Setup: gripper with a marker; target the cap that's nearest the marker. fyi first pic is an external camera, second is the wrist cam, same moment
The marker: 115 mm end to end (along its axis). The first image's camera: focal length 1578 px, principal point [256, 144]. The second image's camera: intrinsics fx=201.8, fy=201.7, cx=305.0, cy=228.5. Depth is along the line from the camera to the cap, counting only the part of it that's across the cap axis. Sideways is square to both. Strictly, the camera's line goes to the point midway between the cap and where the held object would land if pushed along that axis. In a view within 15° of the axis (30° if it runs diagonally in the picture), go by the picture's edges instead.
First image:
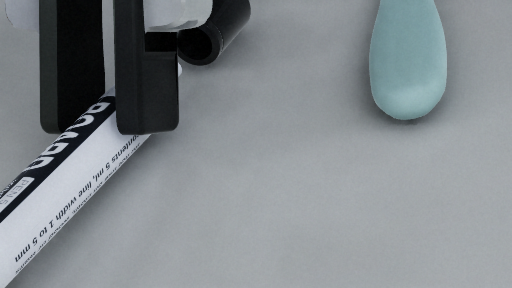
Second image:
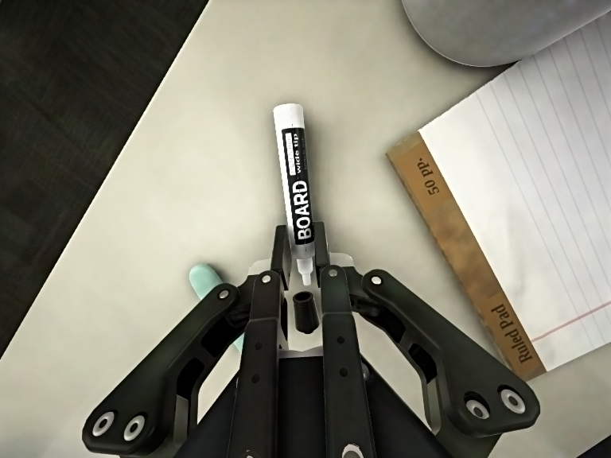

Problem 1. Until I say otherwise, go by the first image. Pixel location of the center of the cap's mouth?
[194, 43]
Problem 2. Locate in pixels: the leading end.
[175, 66]
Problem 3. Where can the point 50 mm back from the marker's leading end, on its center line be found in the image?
[90, 151]
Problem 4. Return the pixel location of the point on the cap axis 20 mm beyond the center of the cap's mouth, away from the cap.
[168, 79]
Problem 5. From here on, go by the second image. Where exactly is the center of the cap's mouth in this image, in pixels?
[302, 296]
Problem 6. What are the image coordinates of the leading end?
[307, 284]
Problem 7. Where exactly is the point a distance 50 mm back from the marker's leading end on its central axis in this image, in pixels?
[300, 218]
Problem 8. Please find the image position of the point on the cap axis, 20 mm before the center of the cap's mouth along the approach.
[298, 270]
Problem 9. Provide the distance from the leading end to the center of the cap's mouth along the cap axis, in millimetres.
6.8 mm
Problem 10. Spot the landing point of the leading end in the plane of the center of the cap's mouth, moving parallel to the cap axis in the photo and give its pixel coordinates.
[308, 293]
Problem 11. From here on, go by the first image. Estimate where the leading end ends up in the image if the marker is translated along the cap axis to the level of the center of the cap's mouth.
[184, 54]
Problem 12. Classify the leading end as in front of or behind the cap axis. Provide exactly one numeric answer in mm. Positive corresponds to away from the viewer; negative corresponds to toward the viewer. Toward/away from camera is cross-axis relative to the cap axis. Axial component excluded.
5.6
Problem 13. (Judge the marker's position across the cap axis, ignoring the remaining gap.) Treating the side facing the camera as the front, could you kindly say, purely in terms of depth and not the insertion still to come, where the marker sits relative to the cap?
Behind it
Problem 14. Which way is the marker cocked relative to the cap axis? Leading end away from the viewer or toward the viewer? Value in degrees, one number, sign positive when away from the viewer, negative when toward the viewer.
1
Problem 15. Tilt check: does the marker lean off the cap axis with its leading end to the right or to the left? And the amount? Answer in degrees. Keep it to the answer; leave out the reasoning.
Right, 6°
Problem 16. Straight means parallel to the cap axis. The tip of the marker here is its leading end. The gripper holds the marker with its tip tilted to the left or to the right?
The tip is tilted to the right.
